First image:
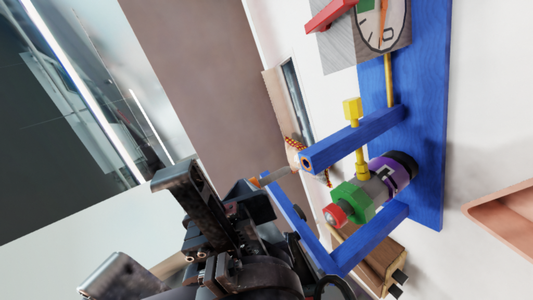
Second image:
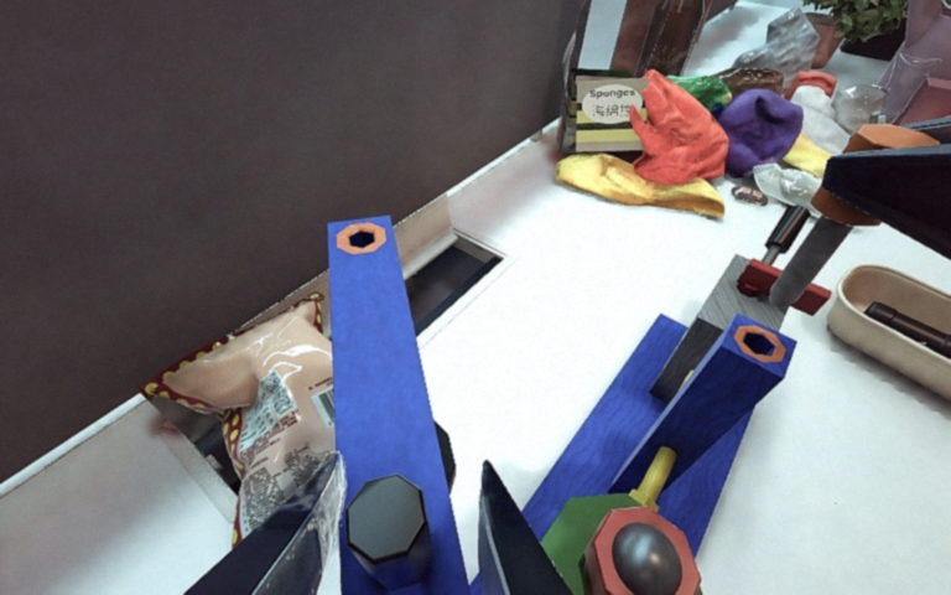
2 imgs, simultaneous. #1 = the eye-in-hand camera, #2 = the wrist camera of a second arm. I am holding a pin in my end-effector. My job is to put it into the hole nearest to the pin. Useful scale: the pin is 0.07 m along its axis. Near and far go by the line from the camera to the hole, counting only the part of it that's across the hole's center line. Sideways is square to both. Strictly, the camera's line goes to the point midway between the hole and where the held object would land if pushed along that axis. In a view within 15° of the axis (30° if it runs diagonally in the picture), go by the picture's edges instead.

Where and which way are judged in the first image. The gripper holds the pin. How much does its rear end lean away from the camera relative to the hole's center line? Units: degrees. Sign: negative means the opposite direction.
2
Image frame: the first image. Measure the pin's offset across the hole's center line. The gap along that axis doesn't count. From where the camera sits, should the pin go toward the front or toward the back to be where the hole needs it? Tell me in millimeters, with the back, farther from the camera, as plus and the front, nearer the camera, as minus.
-2.1 mm
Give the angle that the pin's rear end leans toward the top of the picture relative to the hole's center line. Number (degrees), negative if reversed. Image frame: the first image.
2
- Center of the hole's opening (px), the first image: (305, 163)
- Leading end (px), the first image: (289, 168)
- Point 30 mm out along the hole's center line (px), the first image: (286, 174)
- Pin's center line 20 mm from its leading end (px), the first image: (276, 175)
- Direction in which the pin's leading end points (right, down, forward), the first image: [0.88, -0.40, 0.27]
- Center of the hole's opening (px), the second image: (759, 343)
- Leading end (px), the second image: (777, 302)
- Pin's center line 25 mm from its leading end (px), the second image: (812, 255)
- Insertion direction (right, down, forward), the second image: [-0.03, 0.69, 0.73]
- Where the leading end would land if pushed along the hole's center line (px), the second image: (751, 334)
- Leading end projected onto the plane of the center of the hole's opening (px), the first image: (303, 161)
